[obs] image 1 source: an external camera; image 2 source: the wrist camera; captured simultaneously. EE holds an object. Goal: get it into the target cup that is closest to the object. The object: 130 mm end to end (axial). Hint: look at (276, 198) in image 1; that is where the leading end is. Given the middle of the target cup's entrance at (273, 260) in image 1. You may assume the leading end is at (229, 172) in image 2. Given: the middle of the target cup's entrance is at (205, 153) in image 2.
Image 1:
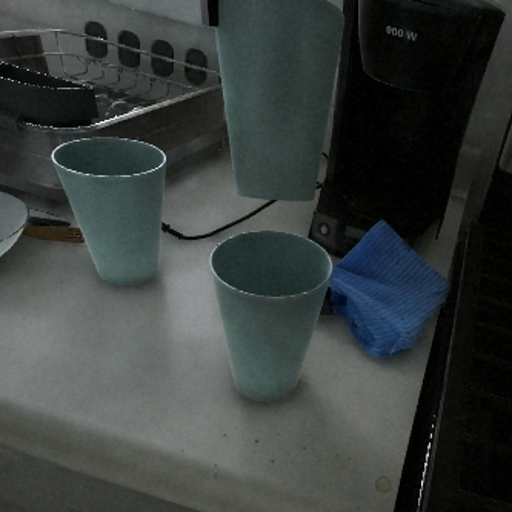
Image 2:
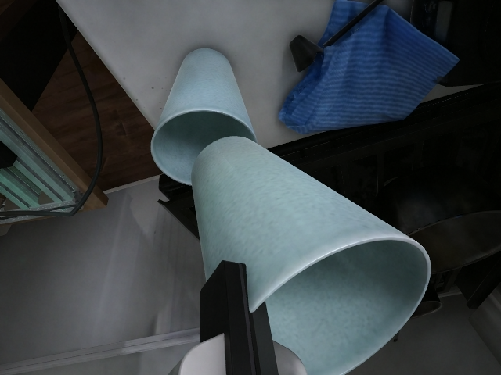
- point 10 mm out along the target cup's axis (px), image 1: (274, 249)
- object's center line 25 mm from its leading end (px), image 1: (276, 164)
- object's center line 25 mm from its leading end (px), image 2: (241, 189)
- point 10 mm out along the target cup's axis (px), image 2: (205, 162)
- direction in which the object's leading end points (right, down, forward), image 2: [-0.36, -0.50, 0.79]
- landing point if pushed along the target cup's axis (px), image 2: (227, 136)
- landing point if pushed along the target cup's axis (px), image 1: (273, 242)

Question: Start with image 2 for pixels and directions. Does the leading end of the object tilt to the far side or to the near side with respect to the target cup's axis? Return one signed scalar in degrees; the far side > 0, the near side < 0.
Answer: 19

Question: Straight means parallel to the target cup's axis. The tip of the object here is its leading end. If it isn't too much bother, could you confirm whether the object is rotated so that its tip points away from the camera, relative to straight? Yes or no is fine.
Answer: Yes

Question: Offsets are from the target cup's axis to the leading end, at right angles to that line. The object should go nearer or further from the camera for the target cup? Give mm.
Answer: Further, 19.5 mm.

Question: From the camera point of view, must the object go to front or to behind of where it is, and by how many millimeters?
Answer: To behind, 19.5 mm

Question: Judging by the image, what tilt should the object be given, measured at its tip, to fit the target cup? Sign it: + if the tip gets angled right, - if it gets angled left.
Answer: 15°

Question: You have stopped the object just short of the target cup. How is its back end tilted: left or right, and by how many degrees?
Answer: Right, 15°

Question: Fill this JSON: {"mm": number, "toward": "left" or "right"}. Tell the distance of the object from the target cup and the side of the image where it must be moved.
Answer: {"mm": 17.8, "toward": "left"}
